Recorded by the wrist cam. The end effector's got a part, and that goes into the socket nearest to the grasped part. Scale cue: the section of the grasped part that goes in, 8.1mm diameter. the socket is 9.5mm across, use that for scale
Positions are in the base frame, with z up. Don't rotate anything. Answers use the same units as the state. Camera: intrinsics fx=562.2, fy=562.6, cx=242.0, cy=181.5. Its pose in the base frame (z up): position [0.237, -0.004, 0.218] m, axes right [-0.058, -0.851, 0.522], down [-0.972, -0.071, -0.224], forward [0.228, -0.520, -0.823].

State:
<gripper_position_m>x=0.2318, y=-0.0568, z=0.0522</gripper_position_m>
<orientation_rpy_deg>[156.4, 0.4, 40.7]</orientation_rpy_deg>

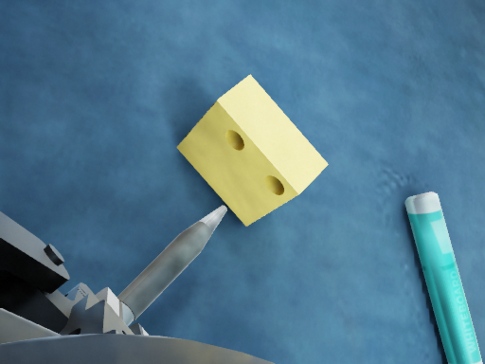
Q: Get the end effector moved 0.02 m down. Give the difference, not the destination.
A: x=0.0000, y=0.0000, z=-0.0200
